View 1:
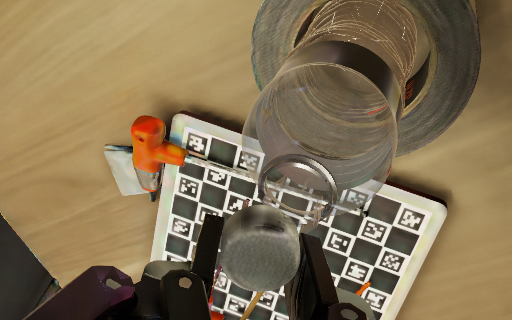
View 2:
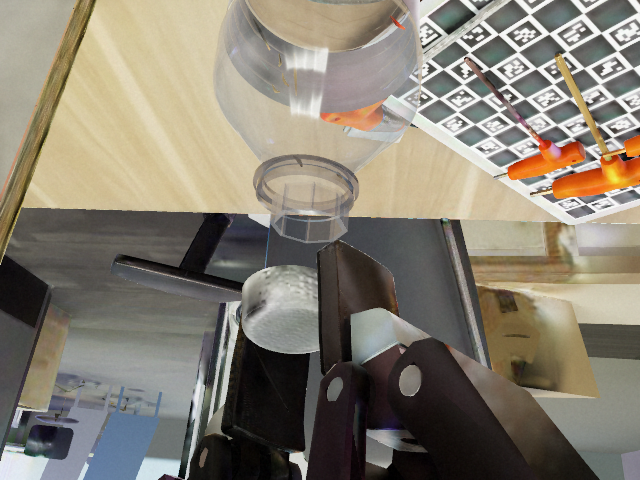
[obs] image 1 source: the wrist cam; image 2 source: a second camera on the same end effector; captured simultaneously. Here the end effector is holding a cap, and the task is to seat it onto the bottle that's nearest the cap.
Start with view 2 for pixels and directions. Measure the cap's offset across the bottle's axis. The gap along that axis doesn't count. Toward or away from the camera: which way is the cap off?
Away from the camera
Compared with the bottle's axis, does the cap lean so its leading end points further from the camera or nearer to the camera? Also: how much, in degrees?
15° further
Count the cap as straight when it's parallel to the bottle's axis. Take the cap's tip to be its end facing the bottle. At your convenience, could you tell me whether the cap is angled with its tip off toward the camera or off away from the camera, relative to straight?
Away
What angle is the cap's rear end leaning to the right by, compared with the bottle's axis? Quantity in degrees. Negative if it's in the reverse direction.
4
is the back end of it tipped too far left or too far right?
right
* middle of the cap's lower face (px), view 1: (260, 238)
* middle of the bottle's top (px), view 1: (290, 212)
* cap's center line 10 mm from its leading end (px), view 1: (260, 257)
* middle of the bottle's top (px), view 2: (308, 226)
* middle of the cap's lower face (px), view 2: (291, 294)
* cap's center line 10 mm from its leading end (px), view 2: (291, 326)
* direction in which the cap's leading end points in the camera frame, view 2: [-0.01, -0.77, 0.64]
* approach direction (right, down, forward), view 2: [0.08, -0.90, 0.43]
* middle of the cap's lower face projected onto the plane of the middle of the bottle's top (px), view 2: (298, 234)
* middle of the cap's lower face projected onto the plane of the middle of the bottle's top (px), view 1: (273, 209)
